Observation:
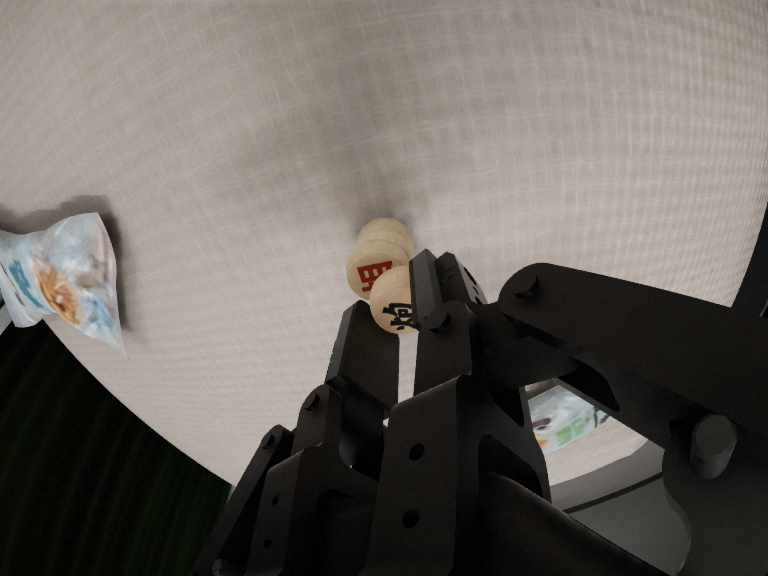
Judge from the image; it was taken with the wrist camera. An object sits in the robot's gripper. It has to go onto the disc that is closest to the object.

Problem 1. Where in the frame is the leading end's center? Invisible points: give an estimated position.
(403,291)

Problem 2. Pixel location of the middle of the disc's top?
(377,279)

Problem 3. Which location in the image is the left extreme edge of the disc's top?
(346,280)

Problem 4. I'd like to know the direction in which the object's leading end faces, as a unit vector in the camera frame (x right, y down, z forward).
[-0.07, -0.61, 0.79]

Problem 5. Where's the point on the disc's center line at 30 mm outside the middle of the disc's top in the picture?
(376,338)

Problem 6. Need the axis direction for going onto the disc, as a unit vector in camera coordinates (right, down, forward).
[0.00, -0.61, 0.79]

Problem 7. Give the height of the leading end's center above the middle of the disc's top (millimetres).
6.3 mm

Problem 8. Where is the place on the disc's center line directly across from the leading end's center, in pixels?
(377,289)

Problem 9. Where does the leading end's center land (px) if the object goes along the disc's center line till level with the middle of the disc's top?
(402,280)

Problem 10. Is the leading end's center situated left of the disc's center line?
no

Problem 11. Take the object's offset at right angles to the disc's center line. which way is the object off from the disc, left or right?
right

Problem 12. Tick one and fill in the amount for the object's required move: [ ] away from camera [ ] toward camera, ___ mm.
Toward camera, 0.9 mm

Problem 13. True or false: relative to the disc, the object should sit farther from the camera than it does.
False

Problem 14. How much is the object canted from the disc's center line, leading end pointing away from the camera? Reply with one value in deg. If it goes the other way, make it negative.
0

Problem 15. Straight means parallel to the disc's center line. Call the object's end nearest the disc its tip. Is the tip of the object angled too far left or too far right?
Too far left

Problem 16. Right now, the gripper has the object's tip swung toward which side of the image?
Left
